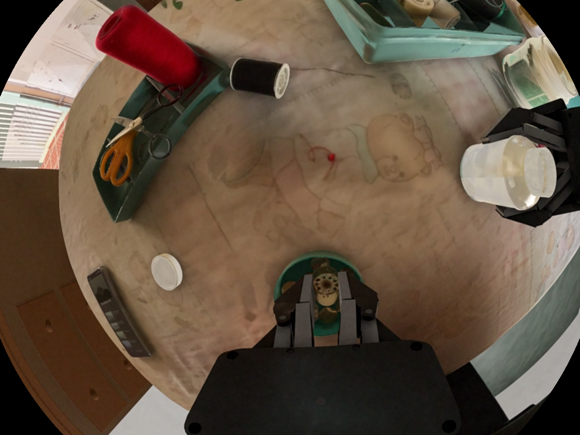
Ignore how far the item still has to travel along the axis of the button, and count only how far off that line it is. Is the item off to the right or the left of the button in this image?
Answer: The right
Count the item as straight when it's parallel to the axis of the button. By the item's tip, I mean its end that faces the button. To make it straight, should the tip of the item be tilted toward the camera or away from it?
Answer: The tip should be tilted 12° away from the camera.
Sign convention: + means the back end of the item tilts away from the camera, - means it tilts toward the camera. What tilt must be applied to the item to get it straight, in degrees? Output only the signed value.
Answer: -12
